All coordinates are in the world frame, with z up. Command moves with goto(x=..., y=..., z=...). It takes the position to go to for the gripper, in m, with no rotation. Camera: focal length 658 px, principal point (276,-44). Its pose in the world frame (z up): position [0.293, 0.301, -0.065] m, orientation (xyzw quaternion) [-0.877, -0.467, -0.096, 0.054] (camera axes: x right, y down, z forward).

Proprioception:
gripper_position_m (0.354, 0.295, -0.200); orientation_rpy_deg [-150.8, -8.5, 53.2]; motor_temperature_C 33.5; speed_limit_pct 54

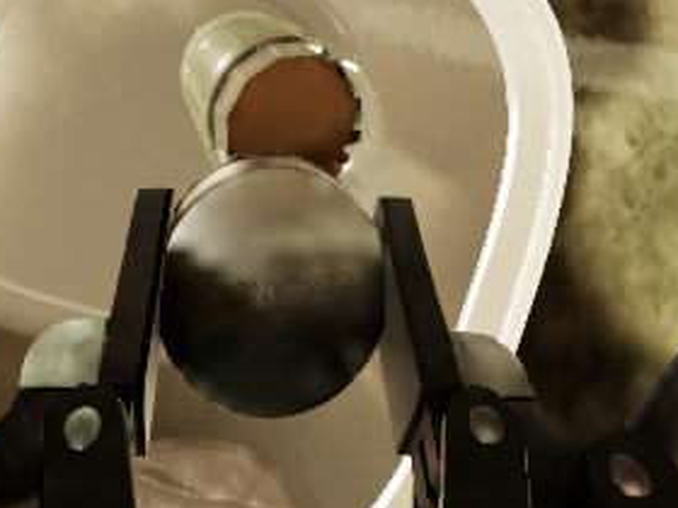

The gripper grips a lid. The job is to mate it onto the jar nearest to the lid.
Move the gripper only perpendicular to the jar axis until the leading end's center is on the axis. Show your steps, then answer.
Now at (0.354, 0.295, -0.200)
Move by (-0.015, 0.022, 0.000)
x: 0.354 - 0.015 = 0.339
y: 0.295 + 0.022 = 0.317
z: -0.200 + 0.000 = -0.200
Answer: goto(x=0.339, y=0.317, z=-0.200)
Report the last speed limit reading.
54%
